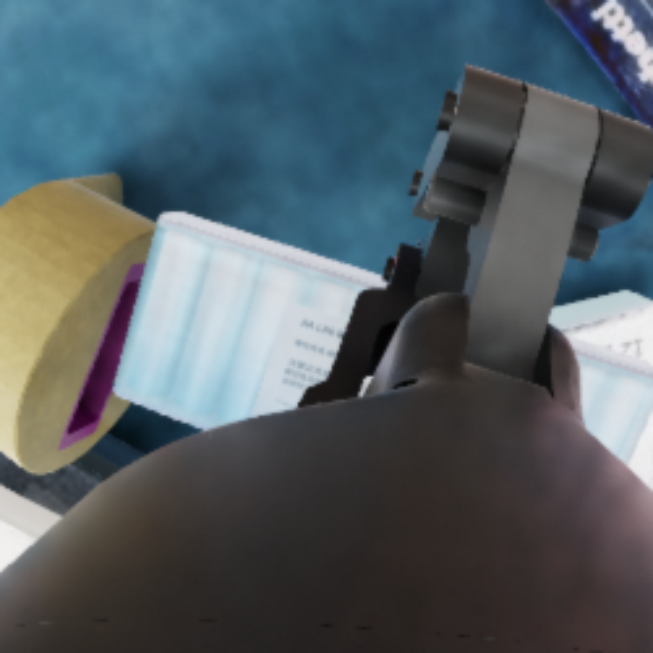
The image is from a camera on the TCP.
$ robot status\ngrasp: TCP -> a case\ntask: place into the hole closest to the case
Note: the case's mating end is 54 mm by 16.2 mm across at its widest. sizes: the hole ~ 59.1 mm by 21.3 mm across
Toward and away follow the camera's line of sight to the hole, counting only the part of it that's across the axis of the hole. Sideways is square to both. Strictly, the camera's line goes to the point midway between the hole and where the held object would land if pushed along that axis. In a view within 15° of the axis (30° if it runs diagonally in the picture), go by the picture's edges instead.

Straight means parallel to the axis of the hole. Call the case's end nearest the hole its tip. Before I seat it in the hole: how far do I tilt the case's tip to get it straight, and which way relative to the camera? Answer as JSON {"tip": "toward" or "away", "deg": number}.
{"tip": "away", "deg": 3}

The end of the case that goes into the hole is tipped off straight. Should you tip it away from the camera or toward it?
away

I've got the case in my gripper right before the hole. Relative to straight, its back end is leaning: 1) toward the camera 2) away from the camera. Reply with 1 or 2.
2

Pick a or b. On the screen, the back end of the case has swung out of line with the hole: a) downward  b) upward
b

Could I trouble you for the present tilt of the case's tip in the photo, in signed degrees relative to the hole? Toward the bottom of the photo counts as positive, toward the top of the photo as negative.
+9°

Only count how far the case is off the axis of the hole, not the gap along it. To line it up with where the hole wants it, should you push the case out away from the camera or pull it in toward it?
Push out

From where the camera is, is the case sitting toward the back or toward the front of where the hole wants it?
front

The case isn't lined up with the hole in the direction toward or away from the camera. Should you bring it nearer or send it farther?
Farther

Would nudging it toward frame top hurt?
Yes

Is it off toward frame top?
Yes
